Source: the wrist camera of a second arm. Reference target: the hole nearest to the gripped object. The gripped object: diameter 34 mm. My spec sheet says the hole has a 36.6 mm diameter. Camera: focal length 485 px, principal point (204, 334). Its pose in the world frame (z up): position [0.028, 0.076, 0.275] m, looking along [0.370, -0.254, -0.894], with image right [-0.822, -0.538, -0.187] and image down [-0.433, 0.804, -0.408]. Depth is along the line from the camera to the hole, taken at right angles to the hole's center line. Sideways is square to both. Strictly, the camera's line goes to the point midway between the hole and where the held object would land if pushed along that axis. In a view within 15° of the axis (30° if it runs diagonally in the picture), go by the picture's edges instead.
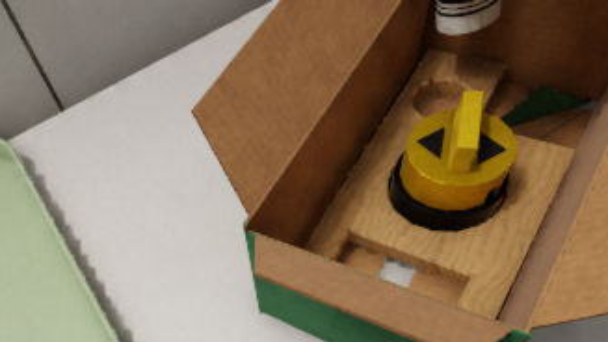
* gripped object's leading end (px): (467, 19)
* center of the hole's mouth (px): (442, 98)
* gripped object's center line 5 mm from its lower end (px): (467, 10)
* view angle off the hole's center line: 50 degrees
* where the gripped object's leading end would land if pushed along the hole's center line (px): (449, 79)
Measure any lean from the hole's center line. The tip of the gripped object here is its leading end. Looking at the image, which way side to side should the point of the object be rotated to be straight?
Left
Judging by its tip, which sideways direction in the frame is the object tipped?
Right
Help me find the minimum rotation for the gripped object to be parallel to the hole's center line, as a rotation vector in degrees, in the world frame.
[-5, -15, 0]
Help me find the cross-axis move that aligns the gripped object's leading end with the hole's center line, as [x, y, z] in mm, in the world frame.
[-2.9, 18.7, 0.0]
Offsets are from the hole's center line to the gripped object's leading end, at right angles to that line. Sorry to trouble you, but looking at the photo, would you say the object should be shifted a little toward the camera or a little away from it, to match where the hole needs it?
toward
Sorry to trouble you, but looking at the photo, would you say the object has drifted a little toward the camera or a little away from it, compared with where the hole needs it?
away
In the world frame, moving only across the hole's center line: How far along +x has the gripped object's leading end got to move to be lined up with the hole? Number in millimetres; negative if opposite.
-3
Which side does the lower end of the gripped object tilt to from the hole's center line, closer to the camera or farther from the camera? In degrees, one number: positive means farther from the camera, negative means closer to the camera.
-8
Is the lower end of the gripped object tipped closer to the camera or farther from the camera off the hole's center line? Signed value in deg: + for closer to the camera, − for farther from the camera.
8
